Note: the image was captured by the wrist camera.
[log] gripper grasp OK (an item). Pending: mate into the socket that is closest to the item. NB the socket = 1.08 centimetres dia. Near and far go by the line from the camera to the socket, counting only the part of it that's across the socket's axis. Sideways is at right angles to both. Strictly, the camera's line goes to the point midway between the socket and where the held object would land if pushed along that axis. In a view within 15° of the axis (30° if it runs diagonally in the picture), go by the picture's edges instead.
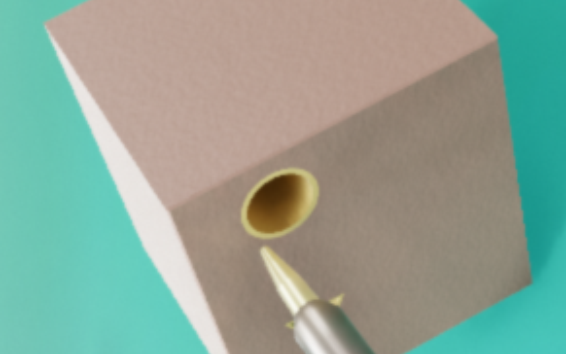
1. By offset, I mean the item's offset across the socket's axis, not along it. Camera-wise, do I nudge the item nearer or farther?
nearer
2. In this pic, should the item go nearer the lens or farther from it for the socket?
Nearer
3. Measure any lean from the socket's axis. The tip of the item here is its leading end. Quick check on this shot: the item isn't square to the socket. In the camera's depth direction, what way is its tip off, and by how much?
Toward the camera, 8°
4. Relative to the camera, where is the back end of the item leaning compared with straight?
Away from the camera
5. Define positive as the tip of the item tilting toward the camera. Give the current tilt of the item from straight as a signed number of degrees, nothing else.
8
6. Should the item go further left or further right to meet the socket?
right
